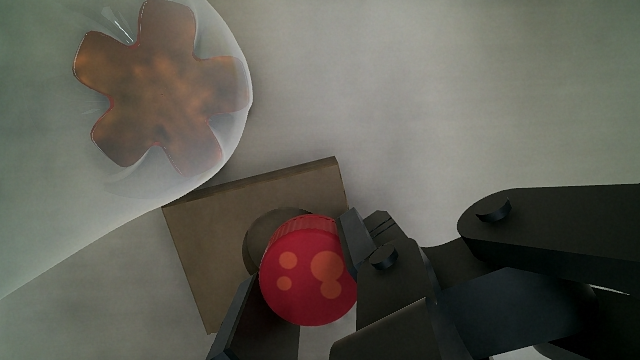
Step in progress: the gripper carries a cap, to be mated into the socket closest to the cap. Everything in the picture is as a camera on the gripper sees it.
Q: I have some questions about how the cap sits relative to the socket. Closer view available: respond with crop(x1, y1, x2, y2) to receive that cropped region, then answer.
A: crop(220, 140, 430, 350)
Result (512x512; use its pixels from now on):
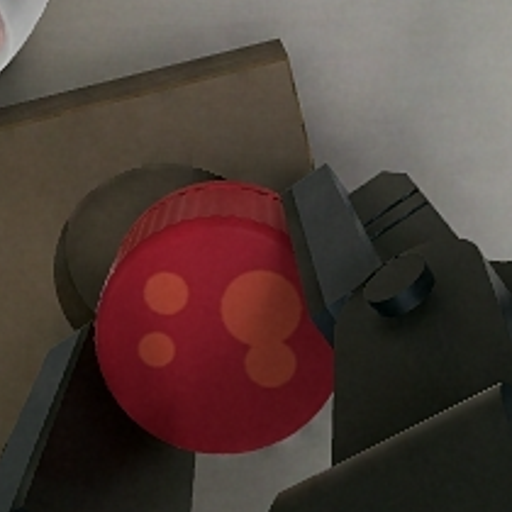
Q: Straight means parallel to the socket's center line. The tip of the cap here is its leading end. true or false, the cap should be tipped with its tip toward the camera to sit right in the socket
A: true
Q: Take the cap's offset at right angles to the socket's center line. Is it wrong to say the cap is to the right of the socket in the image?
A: No
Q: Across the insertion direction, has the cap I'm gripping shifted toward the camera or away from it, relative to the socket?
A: It has shifted toward the camera.
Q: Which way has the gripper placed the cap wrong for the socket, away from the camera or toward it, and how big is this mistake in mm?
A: Toward the camera, 2.7 mm.
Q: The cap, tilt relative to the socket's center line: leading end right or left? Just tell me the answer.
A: Right
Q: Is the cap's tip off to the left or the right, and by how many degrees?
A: The right, 3°
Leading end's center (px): [225, 289]
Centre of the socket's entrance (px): [168, 273]
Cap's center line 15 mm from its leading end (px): [219, 340]
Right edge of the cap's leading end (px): [337, 298]
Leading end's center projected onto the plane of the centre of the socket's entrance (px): [225, 259]
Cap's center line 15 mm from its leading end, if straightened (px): [226, 347]
